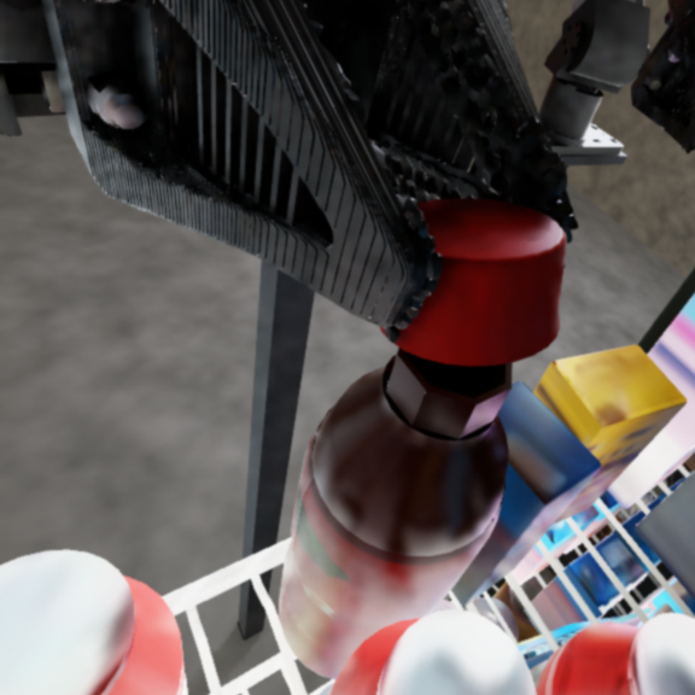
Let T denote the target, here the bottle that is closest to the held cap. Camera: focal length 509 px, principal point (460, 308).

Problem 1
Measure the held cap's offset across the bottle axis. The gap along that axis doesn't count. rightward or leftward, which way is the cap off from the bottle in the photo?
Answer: leftward
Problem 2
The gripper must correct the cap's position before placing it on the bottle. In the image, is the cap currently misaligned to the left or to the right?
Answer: To the left
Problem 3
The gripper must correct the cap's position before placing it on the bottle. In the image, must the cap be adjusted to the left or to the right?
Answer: To the right
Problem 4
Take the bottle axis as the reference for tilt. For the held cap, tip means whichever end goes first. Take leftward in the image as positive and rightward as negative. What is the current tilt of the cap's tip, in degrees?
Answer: -17°
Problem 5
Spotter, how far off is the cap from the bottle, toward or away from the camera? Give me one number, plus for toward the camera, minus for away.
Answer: +7 mm
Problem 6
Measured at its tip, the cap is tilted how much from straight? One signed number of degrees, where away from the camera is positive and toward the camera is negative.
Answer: -7°
